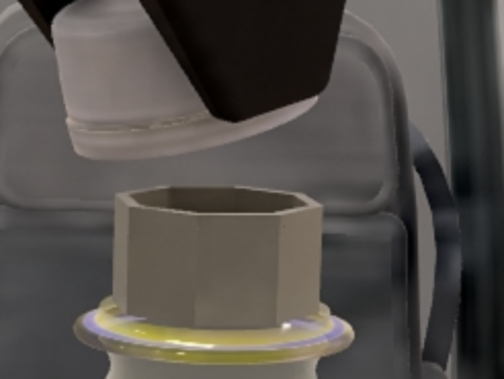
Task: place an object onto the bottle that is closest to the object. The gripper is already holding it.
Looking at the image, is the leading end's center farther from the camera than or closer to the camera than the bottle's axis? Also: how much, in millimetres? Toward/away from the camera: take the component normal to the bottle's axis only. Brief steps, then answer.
Leading end at [196, 120], bottle at [218, 199]
Gap along the axis ≈ 7.2 mm
Pushed straight on, it lands at [194, 180]
Its miss has a component of 18.8 px farther from the camera
Scale that way ≈ 1.22 px/mm
Offset = 18.8 / 1.22 = 15.4 mm
Answer: 15.4 mm farther
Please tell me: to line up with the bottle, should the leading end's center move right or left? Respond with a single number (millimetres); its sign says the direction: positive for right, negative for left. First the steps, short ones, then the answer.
Leading end at [196, 120], bottle at [218, 199]
Gap along the axis ≈ 7.2 mm
Pushed straight on, it lands at [194, 180]
Its miss has a component of 24.0 px left
Scale that way ≈ 8.55 px/mm
Offset = 24.0 / 8.55 = 2.8 mm
Answer: +2.8
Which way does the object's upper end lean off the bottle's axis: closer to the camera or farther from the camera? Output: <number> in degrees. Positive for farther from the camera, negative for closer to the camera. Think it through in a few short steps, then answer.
If it were straight, the object would be seen about 83° from end-on
It's seen about 77° from end-on
Its upper end leans 83 - 77 = 6° closer to the camera, so its leading end points farther from the camera
Answer: -6
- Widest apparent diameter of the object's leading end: 250 px
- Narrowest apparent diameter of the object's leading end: 55 px
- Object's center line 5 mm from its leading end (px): [187, 80]
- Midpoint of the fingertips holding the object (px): [207, 100]
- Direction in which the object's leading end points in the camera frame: [0.19, 0.94, 0.28]
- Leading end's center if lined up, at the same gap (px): [220, 137]
